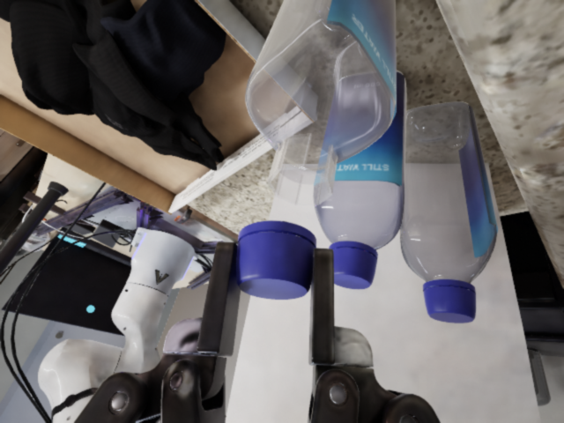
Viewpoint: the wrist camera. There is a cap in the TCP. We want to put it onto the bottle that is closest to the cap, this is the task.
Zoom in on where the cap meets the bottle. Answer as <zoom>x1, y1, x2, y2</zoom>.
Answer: <zoom>180, 90, 390, 300</zoom>
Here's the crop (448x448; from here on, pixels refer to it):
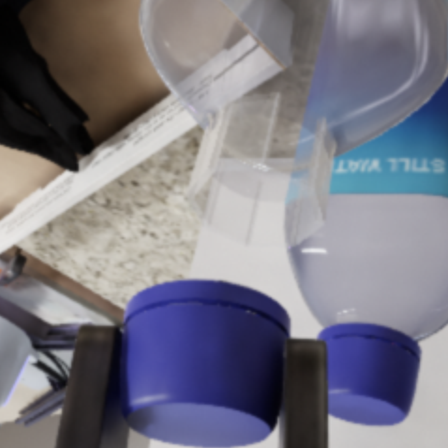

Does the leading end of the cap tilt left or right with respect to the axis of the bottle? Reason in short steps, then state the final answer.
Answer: Leading end at [208, 316]
20 mm back along its center line: [199, 419]
If it were straight, that would be at [183, 417]
The difference has a component of 15.3 px right
At about 5.71 px/mm, that's 15.3 / 5.71 = 2.7 mm
Its back end leans asin(2.7 / 20) = 8° that way, so its leading end points left
=> left

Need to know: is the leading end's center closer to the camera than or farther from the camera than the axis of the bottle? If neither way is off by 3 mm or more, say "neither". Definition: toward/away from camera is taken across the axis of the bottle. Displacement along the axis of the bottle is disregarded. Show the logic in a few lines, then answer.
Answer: Leading end at [208, 316], bottle at [255, 209]
Gap along the axis ≈ 16.7 mm
Pushed straight on, it lands at [225, 245]
Its miss has a component of 41.5 px farther from the camera
Scale that way ≈ 2.89 px/mm
Offset = 41.5 / 2.89 = 14.4 mm
=> farther

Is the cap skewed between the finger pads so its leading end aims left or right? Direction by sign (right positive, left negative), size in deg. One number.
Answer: 0

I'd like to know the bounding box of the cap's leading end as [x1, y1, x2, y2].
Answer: [125, 274, 290, 350]

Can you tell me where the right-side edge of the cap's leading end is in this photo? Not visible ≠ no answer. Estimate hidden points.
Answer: [289, 325]

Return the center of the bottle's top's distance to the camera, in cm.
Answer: 11.3 cm

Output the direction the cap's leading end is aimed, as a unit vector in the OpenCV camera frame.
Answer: [0.07, -0.84, 0.53]

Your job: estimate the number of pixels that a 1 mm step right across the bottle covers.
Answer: 5.4
